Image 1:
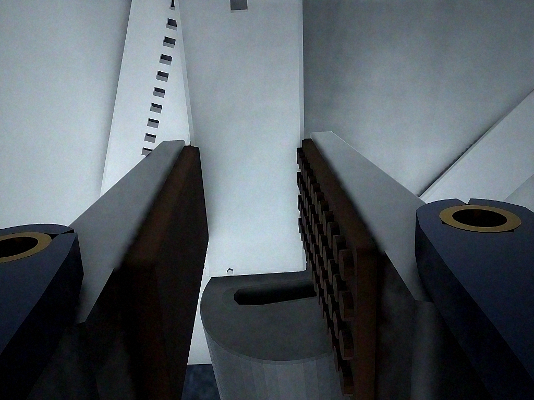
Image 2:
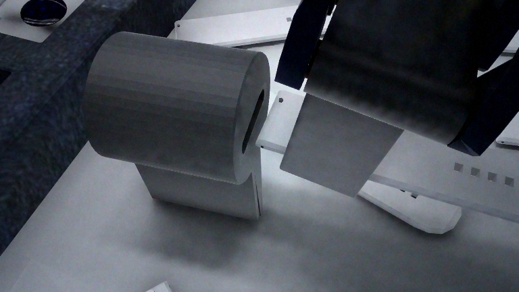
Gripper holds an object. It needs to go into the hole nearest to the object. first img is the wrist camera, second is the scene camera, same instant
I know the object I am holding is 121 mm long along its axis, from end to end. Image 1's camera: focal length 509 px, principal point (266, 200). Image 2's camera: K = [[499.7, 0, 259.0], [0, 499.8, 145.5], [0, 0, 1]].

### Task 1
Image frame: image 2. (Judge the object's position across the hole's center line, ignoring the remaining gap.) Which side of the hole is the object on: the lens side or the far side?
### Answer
the far side

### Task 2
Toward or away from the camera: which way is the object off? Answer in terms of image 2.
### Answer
Away from the camera

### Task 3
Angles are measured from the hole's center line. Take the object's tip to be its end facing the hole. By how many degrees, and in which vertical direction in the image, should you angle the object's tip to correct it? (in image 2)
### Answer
6° down

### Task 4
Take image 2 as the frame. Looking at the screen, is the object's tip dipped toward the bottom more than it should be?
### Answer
No

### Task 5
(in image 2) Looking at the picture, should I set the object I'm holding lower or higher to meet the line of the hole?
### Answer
lower

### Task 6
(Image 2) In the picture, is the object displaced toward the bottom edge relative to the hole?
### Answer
No
